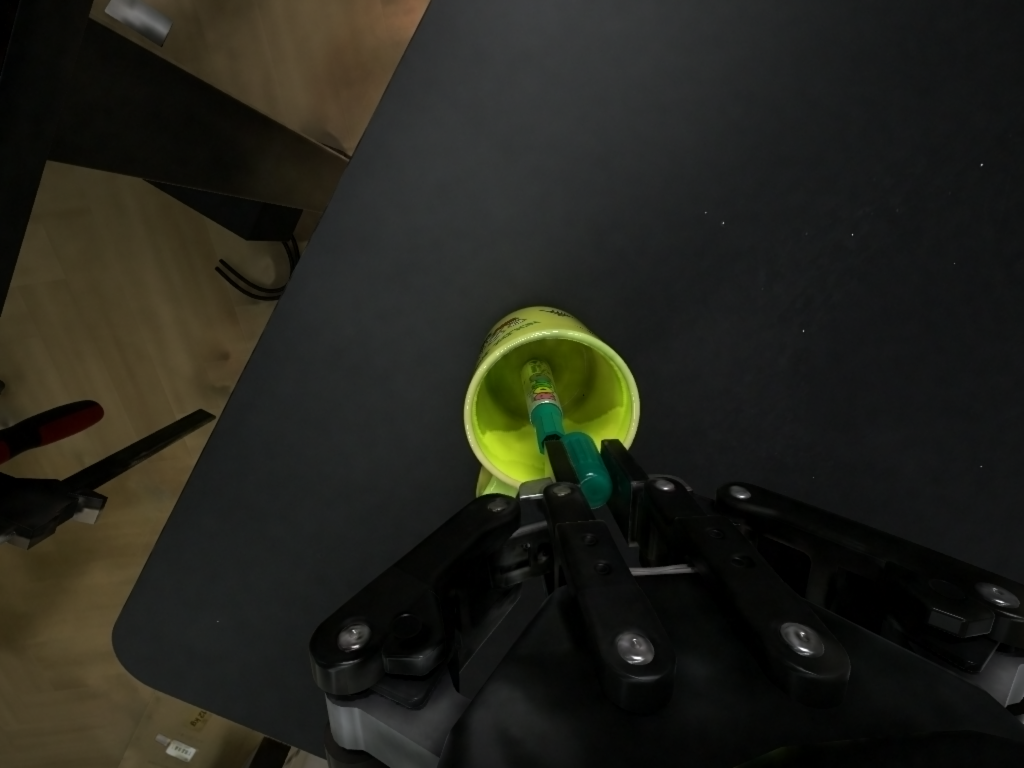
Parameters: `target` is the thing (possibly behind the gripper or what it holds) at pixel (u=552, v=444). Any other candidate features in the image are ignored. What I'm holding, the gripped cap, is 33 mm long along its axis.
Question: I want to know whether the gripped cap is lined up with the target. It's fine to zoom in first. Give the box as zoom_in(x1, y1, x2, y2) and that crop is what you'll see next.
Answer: zoom_in(520, 400, 630, 510)
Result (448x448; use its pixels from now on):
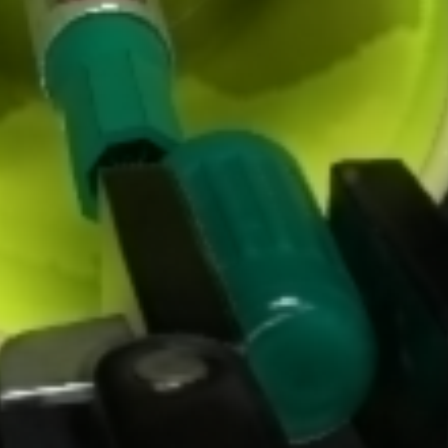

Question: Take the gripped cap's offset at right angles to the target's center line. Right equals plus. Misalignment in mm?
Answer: 8 mm

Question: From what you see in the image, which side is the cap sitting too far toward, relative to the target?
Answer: The right

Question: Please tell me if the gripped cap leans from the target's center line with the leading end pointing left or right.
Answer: Left

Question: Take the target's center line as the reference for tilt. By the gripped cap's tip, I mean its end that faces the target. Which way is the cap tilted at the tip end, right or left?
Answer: Left

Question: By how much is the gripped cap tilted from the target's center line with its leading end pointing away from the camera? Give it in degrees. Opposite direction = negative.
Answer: 1

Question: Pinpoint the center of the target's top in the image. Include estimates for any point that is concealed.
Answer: (134, 181)

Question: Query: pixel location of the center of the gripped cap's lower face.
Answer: (224, 209)

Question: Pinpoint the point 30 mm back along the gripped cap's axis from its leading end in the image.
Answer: (288, 360)

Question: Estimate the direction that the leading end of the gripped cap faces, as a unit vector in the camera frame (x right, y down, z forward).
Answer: [-0.04, -0.27, 0.96]

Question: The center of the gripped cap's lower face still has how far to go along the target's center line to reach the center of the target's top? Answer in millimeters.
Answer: 7 mm

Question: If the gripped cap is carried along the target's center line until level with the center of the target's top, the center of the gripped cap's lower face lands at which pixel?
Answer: (213, 178)
